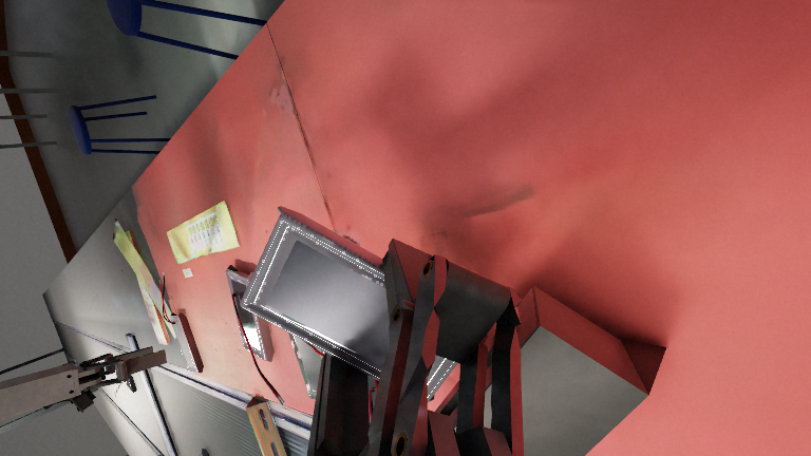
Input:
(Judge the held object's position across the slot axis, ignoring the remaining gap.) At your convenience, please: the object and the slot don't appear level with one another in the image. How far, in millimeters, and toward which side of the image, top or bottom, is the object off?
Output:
Toward the top, 9.9 mm
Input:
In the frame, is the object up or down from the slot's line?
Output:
It's up from the line in the frame.
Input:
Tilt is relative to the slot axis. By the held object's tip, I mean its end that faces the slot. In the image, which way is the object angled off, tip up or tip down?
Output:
Tip up
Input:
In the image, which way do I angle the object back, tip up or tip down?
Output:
Tip down
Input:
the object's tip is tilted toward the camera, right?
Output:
no
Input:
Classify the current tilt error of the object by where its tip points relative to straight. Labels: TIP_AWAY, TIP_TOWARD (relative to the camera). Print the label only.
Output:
TIP_AWAY
